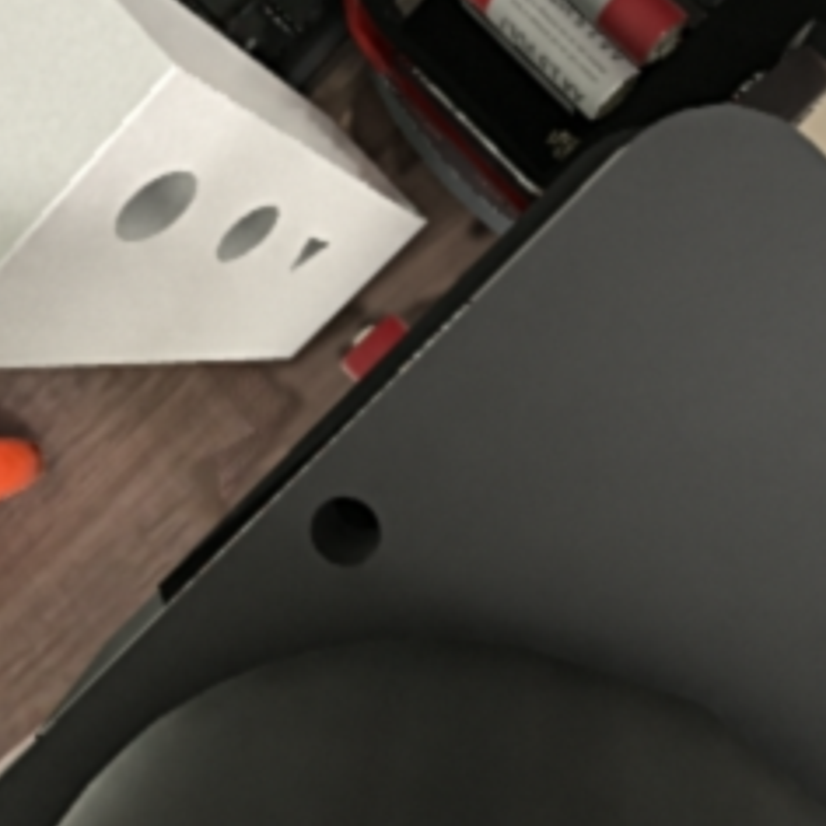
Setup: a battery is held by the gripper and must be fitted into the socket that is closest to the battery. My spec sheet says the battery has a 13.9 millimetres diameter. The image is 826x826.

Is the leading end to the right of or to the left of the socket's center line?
Right
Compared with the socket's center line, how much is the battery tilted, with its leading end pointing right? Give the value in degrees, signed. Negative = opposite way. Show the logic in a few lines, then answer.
Leading end at (362, 334)
10 mm back along its center line: (398, 372)
If it were straight, that would be at (396, 373)
The difference has a component of 2.1 px right
At about 5.34 px/mm, that's 2.1 / 5.34 = 0.4 mm
Its back end leans asin(0.4 / 10) = 2° that way, so its leading end points left
Final answer: -2
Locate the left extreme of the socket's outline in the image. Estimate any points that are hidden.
(218, 259)
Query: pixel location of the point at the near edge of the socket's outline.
(236, 221)
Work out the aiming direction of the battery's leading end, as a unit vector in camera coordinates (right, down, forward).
[-0.69, -0.72, 0.07]
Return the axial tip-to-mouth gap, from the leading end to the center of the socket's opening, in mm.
31.8 mm
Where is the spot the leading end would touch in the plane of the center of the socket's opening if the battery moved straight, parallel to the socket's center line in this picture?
(257, 215)
